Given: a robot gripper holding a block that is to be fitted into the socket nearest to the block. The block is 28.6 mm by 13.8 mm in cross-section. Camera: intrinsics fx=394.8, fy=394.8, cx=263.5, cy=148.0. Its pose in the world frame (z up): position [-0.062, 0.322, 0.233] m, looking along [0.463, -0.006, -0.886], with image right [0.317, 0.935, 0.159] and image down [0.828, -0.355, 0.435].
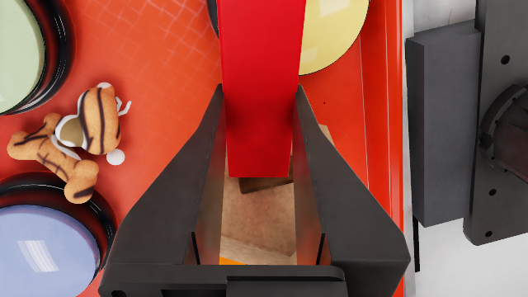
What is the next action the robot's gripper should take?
Tilt the block's back end 7 deg to the left and 9 deg toward the viewer, pivoting on its leading end. Twist it 11 deg anticlockwise, as seen from its back end. Move the block 4.2 mm to the right and 1.2 mm toward the viewer. Then guide it straight in.
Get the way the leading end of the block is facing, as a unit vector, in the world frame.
[0.90, -0.27, -0.34]
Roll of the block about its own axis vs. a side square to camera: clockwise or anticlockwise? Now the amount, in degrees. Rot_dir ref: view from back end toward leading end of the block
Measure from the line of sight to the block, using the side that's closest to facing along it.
Anticlockwise, 1 deg
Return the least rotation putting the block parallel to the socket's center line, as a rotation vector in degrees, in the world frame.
[5, 8, 7]
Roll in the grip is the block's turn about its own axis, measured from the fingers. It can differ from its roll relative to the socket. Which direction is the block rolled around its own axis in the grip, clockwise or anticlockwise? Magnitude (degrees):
Anticlockwise, 1 deg
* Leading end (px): (258, 167)
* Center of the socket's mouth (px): (267, 174)
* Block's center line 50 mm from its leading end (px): (259, 84)
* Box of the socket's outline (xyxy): [235, 154, 301, 194]
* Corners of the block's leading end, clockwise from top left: (229, 157), (286, 157), (288, 178), (228, 178)
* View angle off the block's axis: 41 deg
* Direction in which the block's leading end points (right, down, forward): [-0.02, 0.69, 0.72]
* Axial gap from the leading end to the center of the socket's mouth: 5.6 mm
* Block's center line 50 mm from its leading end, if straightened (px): (246, 99)
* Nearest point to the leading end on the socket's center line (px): (267, 168)
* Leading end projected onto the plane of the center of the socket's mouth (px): (259, 173)
